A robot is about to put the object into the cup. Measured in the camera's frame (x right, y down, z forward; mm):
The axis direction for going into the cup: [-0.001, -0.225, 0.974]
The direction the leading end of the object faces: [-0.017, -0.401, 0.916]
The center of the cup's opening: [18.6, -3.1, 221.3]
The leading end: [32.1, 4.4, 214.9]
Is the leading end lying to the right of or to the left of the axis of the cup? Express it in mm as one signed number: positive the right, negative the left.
13.5
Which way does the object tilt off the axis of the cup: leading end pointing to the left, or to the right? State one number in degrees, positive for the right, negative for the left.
-1
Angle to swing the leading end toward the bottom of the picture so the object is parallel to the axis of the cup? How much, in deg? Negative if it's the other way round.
11
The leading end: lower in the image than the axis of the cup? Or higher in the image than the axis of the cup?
Lower
